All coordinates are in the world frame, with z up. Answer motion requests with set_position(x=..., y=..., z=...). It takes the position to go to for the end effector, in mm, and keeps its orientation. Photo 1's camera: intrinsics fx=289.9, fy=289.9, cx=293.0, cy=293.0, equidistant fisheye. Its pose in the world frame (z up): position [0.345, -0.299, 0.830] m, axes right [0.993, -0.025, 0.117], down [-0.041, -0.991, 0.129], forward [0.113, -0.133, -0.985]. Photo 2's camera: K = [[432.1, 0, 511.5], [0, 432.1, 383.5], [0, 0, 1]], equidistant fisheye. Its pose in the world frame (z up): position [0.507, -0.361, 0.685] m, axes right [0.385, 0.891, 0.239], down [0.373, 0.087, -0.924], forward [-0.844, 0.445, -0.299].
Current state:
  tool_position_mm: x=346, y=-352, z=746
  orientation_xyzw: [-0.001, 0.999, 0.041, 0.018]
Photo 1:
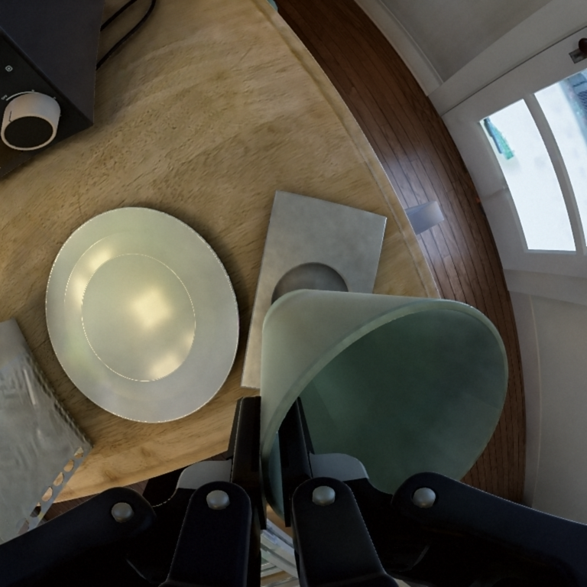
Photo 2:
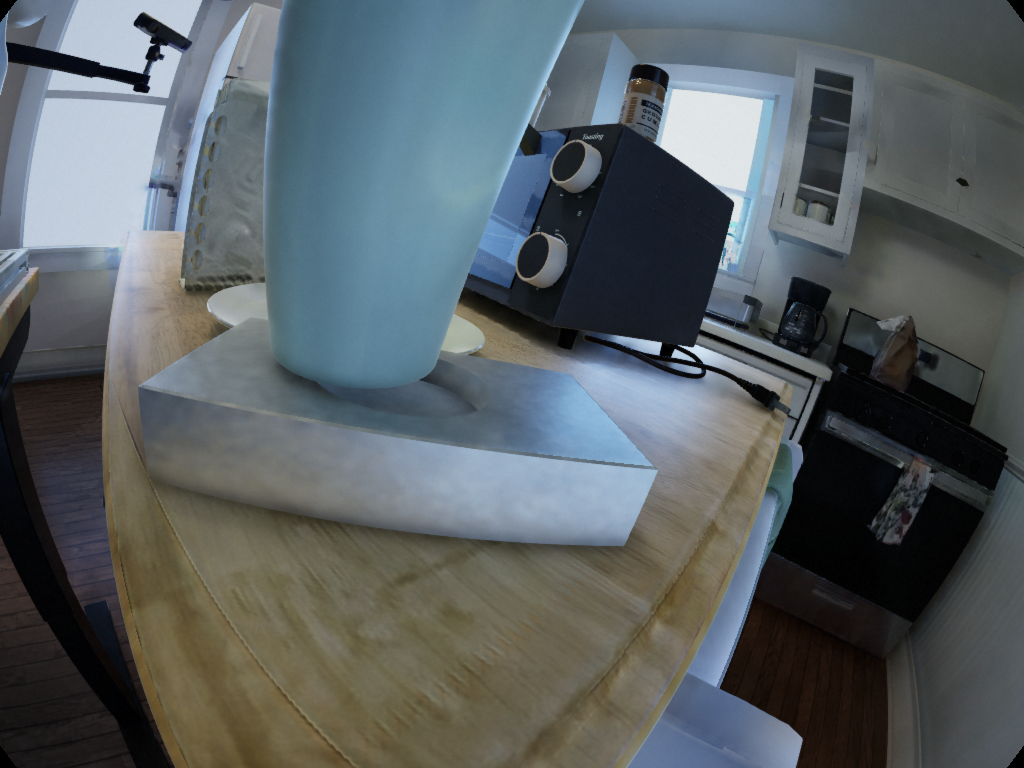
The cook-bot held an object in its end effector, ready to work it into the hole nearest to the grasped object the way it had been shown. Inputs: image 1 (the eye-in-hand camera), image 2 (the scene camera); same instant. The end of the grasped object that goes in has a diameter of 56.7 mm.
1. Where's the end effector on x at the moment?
346 mm
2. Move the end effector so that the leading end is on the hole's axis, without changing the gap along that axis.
set_position(x=355, y=-337, z=746)
